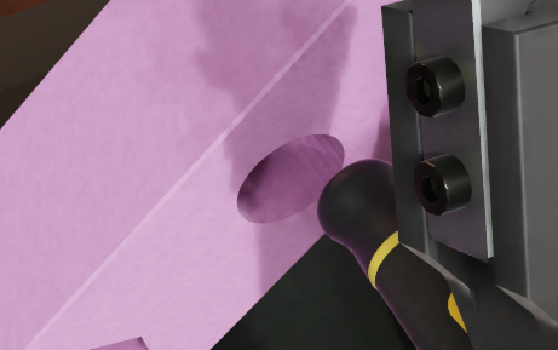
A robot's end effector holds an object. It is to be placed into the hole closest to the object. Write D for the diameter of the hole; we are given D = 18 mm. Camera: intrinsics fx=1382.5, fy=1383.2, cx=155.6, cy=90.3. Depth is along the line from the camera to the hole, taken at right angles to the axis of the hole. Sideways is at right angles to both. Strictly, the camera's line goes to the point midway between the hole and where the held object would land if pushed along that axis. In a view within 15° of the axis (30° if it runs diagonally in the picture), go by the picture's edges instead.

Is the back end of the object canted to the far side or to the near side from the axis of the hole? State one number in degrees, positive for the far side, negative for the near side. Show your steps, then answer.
Leading end at [348, 186]
20 mm back along its center line: [435, 287]
If it were straight, that would be at [431, 296]
The difference has a component of 3.8 px to the near side
At about 3.37 px/mm, that's 3.8 / 3.37 = 1.1 mm
Its back end leans asin(1.1 / 20) = 3° that way, so its leading end points to the far side
=> -3
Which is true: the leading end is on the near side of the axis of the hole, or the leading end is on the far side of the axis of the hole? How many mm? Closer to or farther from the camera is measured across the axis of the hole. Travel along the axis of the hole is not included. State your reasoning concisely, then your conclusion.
Leading end at [348, 186], hole at [291, 179]
Gap along the axis ≈ 11.1 mm
Pushed straight in, it lands at [307, 132]
Its miss has a component of 29.0 px to the near side
Scale that way ≈ 3.73 px/mm
Offset = 29.0 / 3.73 = 7.8 mm
=> 7.8 mm to the near side
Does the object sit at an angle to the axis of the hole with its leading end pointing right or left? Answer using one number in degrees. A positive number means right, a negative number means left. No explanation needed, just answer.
-3
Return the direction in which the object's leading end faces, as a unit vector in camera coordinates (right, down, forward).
[-0.46, -0.59, 0.66]
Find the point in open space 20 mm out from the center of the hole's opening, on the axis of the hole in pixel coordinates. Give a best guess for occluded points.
[364, 281]
